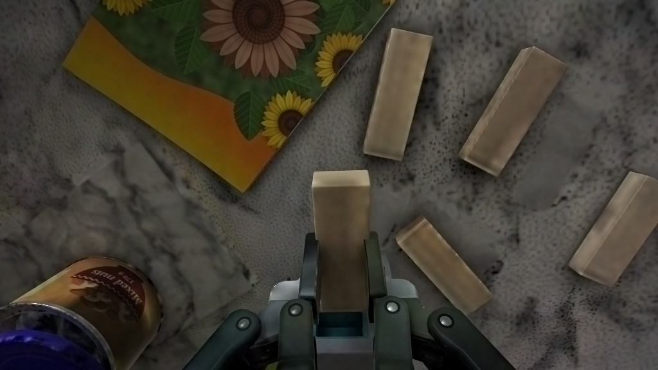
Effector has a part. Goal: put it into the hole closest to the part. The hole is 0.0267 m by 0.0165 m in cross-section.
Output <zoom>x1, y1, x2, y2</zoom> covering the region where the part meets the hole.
<zoom>260, 140, 480, 360</zoom>
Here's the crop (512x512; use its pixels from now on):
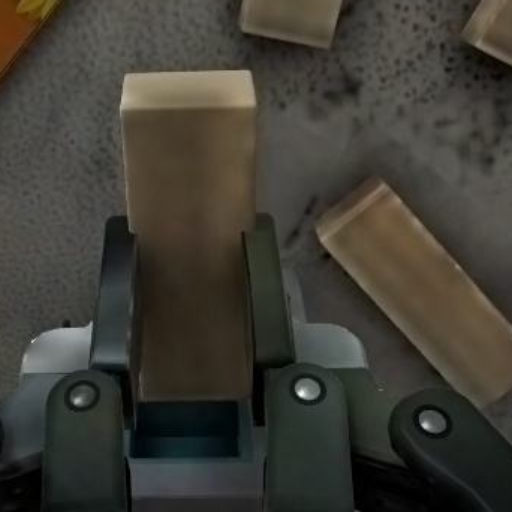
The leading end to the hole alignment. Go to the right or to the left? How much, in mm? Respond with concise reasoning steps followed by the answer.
Leading end at (196, 376), hole at (185, 428)
Gap along the axis ≈ 17.8 mm
Pushed straight in, it lands at (197, 428)
Its miss has a component of 12.5 px to the right
Scale that way ≈ 4.12 px/mm
Offset = 12.5 / 4.12 = 3.0 mm
So: Left, 3.0 mm
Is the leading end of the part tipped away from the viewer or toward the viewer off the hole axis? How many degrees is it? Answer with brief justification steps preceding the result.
Leading end at (196, 376)
50 mm back along its center line: (191, 198)
If it were straight, that would be at (191, 201)
The difference has a component of 2.6 px away from the viewer
At about 2.92 px/mm, that's 2.6 / 2.92 = 0.9 mm
Its rear end leans asin(0.9 / 50) = 1° that way, so its leading end points toward the viewer
So: Toward, 1°
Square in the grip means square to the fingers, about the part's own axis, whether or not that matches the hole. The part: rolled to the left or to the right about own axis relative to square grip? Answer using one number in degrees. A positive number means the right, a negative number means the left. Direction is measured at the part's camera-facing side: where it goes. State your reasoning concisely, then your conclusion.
Across its leading end, its midline runs from (142, 377) to (250, 376)
Square in the fingers, that would run from (142, 377) to (250, 376)
So it's rolled about 0°
So: 0
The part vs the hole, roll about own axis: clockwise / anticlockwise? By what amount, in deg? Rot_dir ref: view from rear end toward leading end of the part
0°
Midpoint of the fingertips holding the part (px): (192, 245)
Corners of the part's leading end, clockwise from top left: (143, 354), (247, 352), (252, 401), (141, 402)
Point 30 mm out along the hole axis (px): (181, 338)
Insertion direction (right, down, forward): [0.04, 0.87, 0.49]
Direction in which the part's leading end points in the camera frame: [0.04, 0.88, 0.47]
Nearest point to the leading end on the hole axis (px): (183, 376)
